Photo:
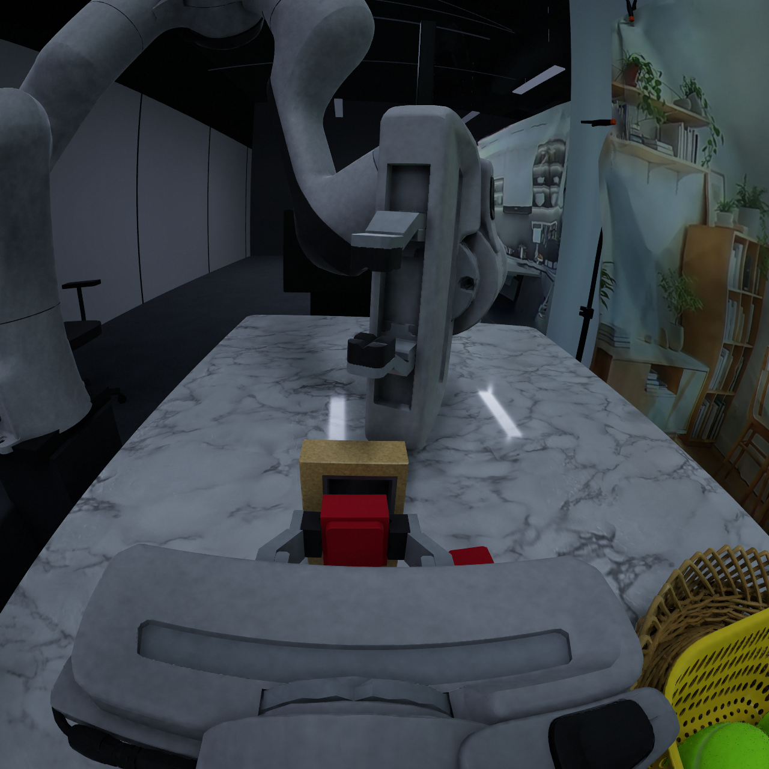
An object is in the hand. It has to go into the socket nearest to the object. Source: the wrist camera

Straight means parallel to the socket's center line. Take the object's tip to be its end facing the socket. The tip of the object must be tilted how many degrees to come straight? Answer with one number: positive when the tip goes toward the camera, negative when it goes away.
+6°
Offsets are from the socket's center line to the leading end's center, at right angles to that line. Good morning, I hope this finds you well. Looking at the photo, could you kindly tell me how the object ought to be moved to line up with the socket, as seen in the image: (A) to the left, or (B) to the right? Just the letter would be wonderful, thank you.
B
